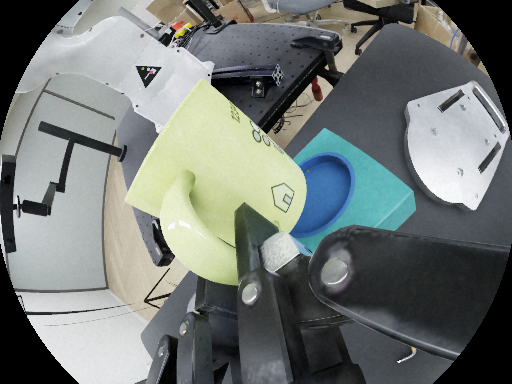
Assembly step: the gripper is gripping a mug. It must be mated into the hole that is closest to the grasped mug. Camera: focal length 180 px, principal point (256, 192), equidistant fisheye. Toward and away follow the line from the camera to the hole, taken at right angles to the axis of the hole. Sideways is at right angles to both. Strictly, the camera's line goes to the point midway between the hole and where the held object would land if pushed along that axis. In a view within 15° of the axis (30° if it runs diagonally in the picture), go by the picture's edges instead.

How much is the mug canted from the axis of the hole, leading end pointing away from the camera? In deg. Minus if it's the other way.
7
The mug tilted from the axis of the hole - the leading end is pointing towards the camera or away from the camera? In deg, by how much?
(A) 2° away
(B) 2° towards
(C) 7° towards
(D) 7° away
D
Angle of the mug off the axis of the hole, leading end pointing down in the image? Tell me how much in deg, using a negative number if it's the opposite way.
0
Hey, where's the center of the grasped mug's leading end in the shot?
(263, 203)
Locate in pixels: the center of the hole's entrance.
(309, 190)
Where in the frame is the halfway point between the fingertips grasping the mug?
(239, 233)
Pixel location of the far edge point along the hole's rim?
(288, 177)
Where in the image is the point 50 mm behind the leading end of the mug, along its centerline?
(215, 173)
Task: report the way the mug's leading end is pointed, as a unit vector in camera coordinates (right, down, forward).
[0.68, 0.45, 0.58]
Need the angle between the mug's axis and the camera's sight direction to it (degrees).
50°
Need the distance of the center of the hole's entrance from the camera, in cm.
17.6 cm
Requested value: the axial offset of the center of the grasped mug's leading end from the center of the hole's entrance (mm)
36.9 mm
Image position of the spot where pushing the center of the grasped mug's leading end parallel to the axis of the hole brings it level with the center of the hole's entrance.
(290, 221)
